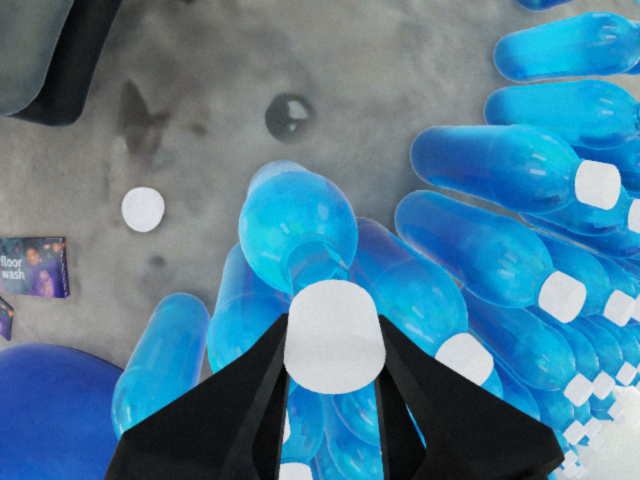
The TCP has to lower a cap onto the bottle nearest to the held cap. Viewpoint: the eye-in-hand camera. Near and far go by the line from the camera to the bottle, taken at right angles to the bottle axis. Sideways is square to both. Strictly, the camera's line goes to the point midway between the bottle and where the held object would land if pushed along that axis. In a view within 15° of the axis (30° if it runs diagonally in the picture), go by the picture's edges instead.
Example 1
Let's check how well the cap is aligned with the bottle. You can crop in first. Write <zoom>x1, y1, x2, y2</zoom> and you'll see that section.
<zoom>260, 230, 450, 420</zoom>
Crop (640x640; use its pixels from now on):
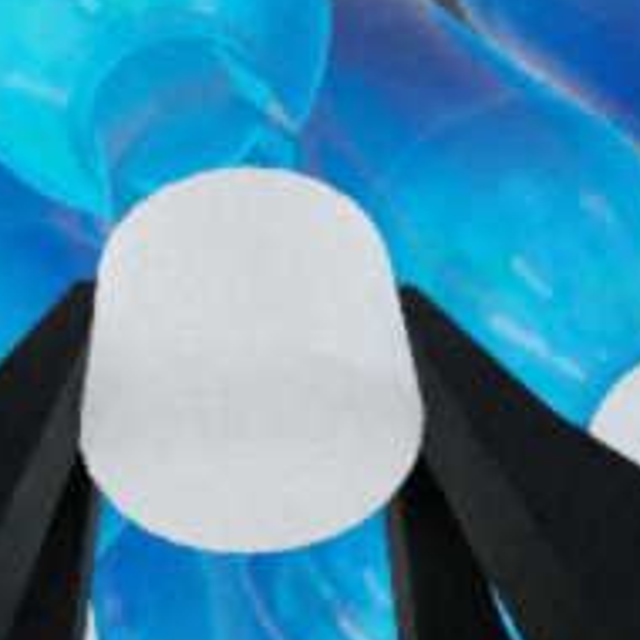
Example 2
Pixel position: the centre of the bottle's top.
[210, 192]
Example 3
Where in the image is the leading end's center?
[244, 288]
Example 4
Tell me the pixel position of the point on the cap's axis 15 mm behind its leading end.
[249, 389]
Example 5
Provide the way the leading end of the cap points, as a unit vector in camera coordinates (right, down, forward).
[0.00, -0.44, 0.90]
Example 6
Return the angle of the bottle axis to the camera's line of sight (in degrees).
28°
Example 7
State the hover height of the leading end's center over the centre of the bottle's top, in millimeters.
18.4 mm
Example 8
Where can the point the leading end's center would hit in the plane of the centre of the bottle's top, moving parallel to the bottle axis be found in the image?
[211, 210]
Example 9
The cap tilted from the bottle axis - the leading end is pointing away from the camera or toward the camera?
toward
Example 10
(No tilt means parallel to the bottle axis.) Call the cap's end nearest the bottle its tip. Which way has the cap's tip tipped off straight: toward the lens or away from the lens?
Toward the lens, by 5°.
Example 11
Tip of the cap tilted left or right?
Right
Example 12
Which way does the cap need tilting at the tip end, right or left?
Left
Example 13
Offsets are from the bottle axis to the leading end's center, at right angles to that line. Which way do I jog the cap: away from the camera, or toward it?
toward
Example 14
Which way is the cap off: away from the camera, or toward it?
away
